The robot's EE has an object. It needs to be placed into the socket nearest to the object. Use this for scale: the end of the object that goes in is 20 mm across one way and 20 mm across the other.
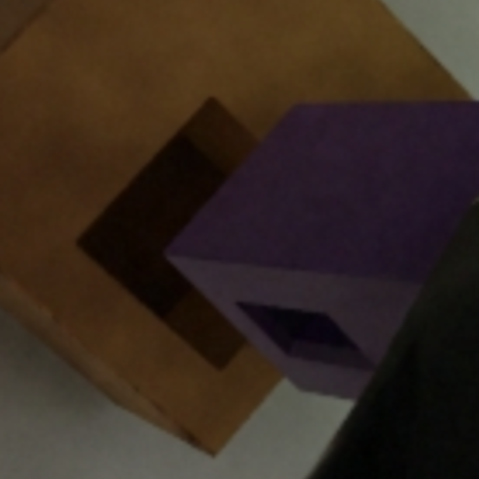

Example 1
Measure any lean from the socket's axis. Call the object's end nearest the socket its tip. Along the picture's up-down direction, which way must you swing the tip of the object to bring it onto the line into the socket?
Upward

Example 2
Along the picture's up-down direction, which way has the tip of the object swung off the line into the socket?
Downward

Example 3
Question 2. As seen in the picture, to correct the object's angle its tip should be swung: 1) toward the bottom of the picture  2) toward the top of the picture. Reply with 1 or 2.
2

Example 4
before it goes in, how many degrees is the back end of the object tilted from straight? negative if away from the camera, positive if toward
-8.4°

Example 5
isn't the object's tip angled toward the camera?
yes

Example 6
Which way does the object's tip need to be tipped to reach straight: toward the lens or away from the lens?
Away from the lens, by 8.4°.

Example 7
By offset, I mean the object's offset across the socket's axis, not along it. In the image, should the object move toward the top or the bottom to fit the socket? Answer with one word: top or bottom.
bottom

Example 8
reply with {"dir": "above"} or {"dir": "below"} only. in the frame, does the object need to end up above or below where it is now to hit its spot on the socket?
{"dir": "below"}

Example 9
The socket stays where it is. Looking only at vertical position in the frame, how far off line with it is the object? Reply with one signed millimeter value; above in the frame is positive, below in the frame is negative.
+0.6 mm
